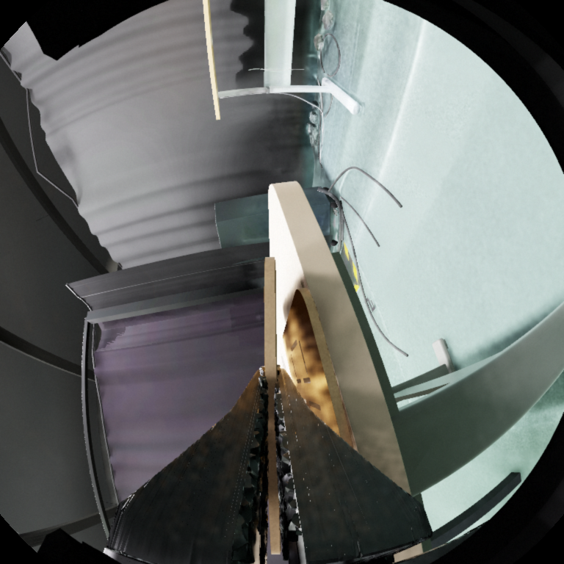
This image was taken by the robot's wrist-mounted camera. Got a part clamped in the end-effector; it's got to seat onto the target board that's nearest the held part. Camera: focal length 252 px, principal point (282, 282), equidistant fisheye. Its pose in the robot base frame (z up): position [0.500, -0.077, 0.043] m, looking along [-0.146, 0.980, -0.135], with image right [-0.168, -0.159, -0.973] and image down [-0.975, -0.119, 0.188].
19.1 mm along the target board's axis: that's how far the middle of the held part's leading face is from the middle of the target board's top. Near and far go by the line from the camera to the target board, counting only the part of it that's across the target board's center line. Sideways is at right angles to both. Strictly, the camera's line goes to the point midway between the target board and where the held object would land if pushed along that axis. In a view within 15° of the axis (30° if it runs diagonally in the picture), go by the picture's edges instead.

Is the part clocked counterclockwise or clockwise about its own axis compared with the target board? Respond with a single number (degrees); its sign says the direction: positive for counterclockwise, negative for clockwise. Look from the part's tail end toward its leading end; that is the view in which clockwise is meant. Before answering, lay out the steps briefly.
Across its leading end, its midline runs from (275, 287) to (278, 492)
Matched to the target board, that would run from (275, 292) to (278, 499)
So it's rolled about 9° clockwise
Final answer: -9
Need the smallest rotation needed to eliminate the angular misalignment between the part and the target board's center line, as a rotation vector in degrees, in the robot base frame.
[7, -10, 0]
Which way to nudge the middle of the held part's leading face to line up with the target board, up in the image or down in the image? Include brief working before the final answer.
Leading end at (276, 398), target board at (312, 420)
Gap along the axis ≈ 19.1 mm
Pushed straight on, it lands at (306, 391)
Its miss has a component of 29.3 px up in the image
Scale that way ≈ 1.51 px/mm
Offset = 29.3 / 1.51 = 19.4 mm
Final answer: Down
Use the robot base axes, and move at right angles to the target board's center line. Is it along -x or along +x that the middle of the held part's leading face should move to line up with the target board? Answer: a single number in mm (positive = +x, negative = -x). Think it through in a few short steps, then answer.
Move down in the image ≈ 19.3 mm, along [-0.79, -0.61, 0.00]
Move farther from the camera ≈ 10.6 mm, along [-0.61, 0.79, 0.00]
x: 19.3 × -0.79 + 10.6 × -0.61 = -21.7 mm
Final answer: -21.7
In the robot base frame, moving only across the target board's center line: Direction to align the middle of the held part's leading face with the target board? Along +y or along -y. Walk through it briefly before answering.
Move down in the image ≈ 19.3 mm, along [-0.79, -0.61, 0.00]
Move farther from the camera ≈ 10.6 mm, along [-0.61, 0.79, 0.00]
y: 19.3 × -0.61 + 10.6 × 0.79 = -3.4 mm
Final answer: -y
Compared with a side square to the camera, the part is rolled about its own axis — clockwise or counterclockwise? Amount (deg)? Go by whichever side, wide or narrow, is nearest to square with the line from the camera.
Clockwise, 12 degrees
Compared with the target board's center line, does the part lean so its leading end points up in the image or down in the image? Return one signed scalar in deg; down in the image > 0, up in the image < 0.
12
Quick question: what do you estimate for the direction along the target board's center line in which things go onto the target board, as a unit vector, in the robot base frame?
[0.00, 0.00, -1.00]
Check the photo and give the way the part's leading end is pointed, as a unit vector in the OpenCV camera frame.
[1.00, -0.01, 0.03]
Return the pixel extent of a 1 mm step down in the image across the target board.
1.5
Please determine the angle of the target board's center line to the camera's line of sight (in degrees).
83 degrees
